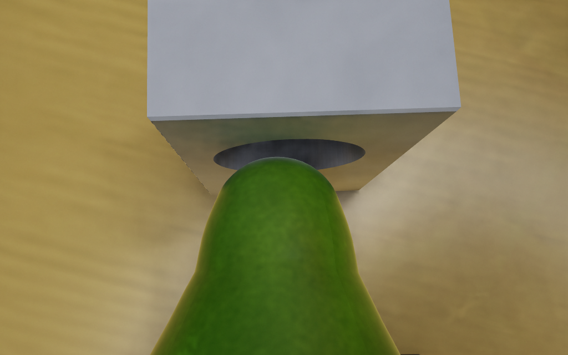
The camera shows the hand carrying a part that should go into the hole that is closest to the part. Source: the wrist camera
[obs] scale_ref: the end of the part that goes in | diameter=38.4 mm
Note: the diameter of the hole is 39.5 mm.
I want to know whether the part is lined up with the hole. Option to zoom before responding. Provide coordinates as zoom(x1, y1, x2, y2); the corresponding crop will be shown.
zoom(70, 25, 400, 355)
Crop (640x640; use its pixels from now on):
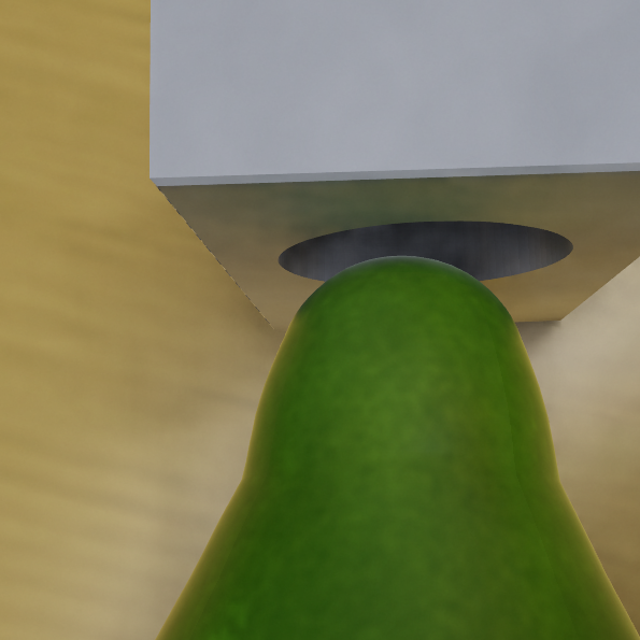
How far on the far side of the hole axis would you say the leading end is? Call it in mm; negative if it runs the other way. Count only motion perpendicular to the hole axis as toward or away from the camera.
-7
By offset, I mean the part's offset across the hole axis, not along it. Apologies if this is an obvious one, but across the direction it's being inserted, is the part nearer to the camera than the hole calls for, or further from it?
nearer
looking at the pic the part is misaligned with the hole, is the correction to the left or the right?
to the right
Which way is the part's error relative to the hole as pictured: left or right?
Left
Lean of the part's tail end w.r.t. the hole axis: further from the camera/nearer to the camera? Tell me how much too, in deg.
5 deg nearer
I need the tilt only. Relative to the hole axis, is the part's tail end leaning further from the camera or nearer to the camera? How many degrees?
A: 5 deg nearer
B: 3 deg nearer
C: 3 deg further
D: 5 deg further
A
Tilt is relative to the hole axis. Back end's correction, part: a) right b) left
a
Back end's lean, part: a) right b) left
b
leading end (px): (403, 265)
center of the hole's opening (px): (425, 258)
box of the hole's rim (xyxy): [278, 221, 573, 286]
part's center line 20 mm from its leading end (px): (401, 422)
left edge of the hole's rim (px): (279, 265)
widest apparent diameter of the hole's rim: 295 px
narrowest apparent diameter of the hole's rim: 63 px
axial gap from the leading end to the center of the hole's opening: 2 mm
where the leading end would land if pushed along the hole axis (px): (402, 247)
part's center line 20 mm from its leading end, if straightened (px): (410, 423)
